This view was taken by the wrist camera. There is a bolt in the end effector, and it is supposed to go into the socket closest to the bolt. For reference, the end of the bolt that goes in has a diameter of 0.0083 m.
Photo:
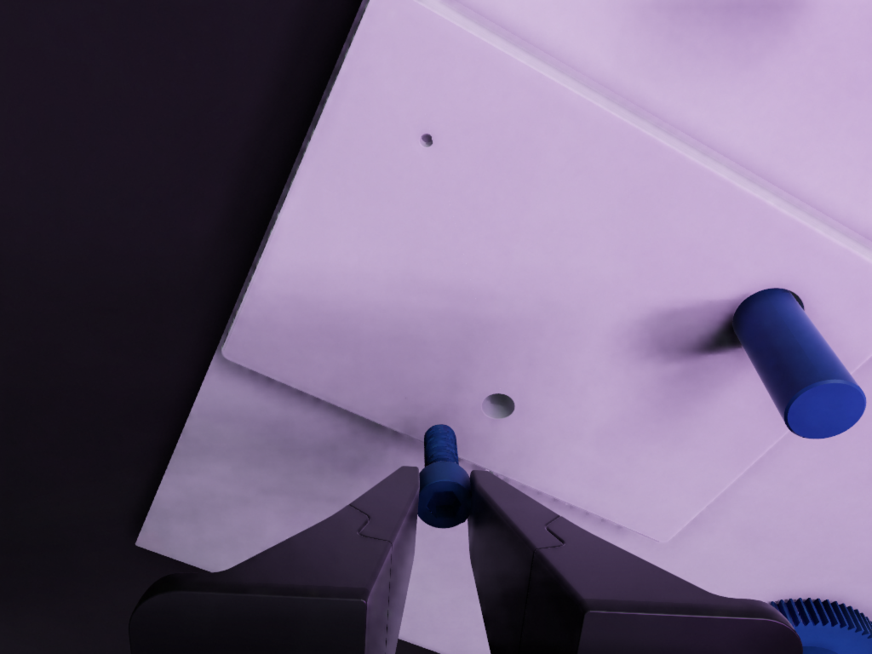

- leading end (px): (440, 438)
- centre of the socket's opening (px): (498, 406)
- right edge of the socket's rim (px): (514, 407)
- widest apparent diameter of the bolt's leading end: 32 px
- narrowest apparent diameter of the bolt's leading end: 28 px
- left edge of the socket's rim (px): (481, 406)
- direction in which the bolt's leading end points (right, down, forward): [-0.04, -0.38, 0.92]

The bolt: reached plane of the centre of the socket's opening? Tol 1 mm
no
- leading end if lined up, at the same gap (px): (499, 450)
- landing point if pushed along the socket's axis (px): (443, 394)

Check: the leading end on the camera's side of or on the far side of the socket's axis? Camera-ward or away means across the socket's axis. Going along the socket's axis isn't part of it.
camera's side

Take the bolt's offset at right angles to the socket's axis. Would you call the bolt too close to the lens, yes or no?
Yes

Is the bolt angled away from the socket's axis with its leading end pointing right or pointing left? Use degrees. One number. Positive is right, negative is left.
-5.4

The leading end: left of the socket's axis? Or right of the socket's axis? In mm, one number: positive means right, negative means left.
-15

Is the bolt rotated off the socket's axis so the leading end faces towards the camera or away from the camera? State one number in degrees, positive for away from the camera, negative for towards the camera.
10.9
